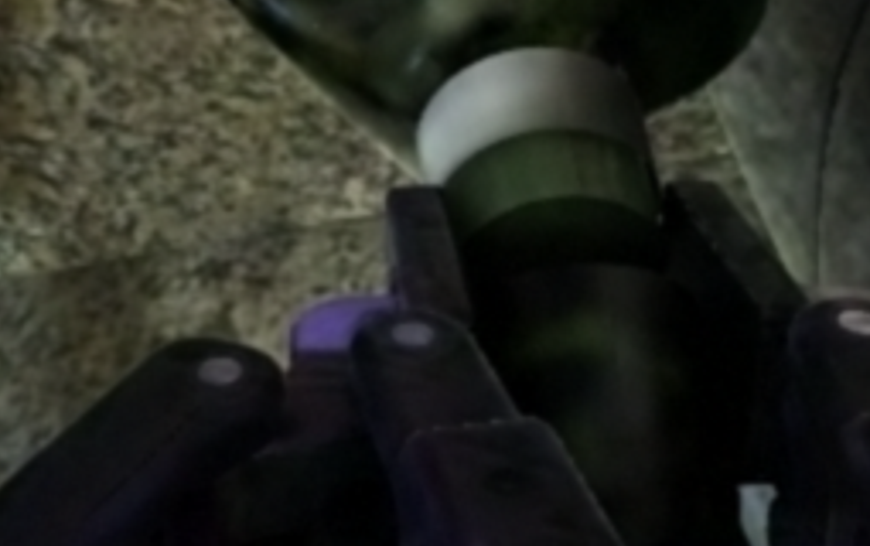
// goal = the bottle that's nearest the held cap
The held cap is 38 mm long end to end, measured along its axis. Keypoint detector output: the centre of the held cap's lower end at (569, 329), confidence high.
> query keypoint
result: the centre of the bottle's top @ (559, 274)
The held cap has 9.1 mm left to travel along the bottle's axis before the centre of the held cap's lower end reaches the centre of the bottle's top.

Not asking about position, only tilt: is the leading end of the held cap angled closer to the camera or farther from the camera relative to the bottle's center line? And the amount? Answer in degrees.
closer, 12°

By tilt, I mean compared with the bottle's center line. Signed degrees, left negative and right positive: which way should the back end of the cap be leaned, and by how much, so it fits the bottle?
+3°

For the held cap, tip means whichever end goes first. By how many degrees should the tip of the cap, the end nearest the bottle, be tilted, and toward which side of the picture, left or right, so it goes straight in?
3° to the left

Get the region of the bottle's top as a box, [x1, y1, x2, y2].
[450, 195, 669, 346]

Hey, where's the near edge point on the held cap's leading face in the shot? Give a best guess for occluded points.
(554, 266)

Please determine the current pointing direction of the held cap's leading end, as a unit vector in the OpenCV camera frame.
[-0.02, -0.79, 0.61]

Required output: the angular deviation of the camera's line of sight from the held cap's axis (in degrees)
63°

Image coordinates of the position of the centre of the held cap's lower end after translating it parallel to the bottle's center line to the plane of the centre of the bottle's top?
(557, 273)
